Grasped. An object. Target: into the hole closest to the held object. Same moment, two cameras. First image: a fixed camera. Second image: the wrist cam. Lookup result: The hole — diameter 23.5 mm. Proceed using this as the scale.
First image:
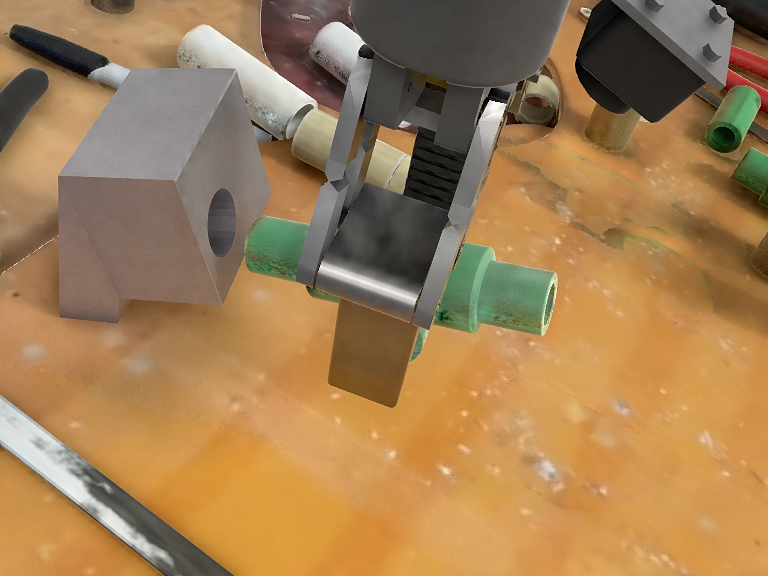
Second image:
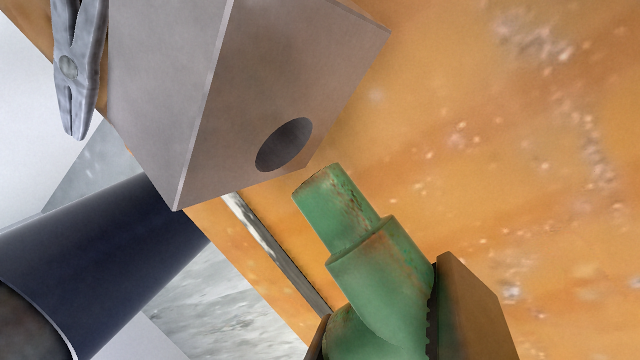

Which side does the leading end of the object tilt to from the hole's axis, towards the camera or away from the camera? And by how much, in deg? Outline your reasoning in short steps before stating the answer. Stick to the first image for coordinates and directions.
If it were straight, the object would be seen about 68° from end-on
It's seen about 63° from end-on
Its back end leans 68 - 63 = 5° towards the camera, so its leading end points away from the camera
=> 5° away

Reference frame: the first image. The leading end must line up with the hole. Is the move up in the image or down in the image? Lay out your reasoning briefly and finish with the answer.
Leading end at [258, 244], hole at [222, 223]
Gap along the axis ≈ 13.2 mm
Pushed straight in, it lands at [222, 242]
Its miss has a component of 19.2 px down in the image
Scale that way ≈ 2.94 px/mm
Offset = 19.2 / 2.94 = 6.5 mm
=> up

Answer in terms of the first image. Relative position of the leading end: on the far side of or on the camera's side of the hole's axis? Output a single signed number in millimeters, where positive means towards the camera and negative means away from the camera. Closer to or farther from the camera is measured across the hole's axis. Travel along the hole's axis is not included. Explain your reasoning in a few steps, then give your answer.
The first image: leading end at [258, 244], hole at [222, 223]
The second image: leading end at [314, 179], hole at [285, 146]
Let g be the gap along the axis, d the offset away from the first image's camera, and s the offset downward in the first image
s ≈ 6.5 mm
In the first image it looks 12.2 mm out along the axis: 0.91 g + 0.41 d = 12.2
In the second image it looks -0.4 mm across the axis (right is positive): 0.99 d - 0.14 s = -0.4
Solving: g = 13.2 mm, d = 0.5 mm
=> -0.5

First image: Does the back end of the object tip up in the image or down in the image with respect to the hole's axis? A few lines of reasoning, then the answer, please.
Leading end at [258, 244]
50 mm back along its center line: [396, 271]
If it were straight, that would be at [402, 252]
The difference has a component of 19.2 px down in the image
At about 3.1 px/mm, that's 19.2 / 3.1 = 6.2 mm
Its back end leans asin(6.2 / 50) = 7° that way, so its leading end points up in the image
=> down
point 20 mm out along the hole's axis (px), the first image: [277, 225]
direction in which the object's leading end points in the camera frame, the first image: [-0.93, -0.19, 0.32]
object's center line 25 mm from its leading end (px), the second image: [360, 240]
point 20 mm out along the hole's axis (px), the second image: [326, 189]
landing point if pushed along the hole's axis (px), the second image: [290, 153]
